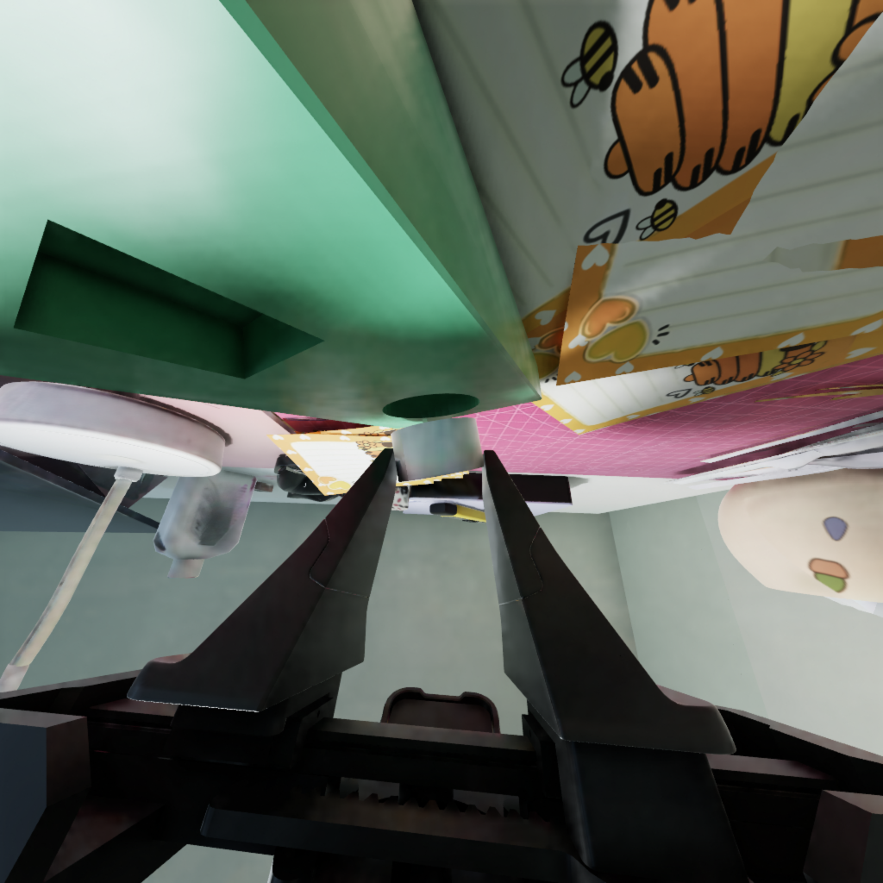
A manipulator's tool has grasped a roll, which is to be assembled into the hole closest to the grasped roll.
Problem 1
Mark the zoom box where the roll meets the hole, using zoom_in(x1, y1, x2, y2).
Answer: zoom_in(340, 310, 530, 500)
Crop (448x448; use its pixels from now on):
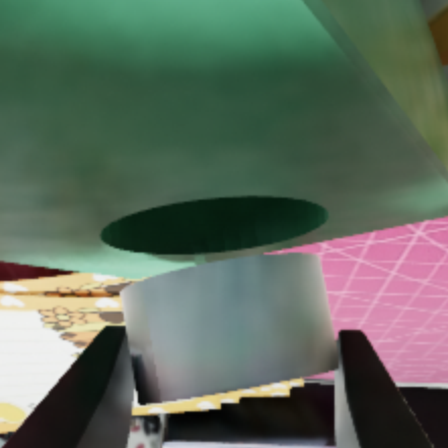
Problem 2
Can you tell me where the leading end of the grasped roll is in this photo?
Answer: (220, 277)
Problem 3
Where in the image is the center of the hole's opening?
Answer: (215, 230)
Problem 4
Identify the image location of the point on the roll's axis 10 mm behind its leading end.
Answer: (231, 334)
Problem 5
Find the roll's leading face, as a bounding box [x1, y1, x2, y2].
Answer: [120, 252, 319, 298]
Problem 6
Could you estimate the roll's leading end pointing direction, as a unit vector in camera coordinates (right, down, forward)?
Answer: [-0.18, -0.98, 0.08]
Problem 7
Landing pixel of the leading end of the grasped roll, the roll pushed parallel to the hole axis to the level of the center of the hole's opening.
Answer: (217, 244)
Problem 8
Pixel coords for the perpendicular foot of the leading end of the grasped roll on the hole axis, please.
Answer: (219, 266)
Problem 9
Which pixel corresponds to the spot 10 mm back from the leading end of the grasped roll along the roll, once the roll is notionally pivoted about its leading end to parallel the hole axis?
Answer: (226, 335)
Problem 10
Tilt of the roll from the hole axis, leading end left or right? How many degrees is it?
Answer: 4° left
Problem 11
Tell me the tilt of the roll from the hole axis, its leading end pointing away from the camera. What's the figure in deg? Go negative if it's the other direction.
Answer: -1
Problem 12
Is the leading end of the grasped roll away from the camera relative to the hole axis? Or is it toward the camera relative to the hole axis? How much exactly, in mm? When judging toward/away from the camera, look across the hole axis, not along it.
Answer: 11 mm away
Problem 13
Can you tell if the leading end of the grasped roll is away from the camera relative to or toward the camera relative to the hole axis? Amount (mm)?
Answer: 11 mm away
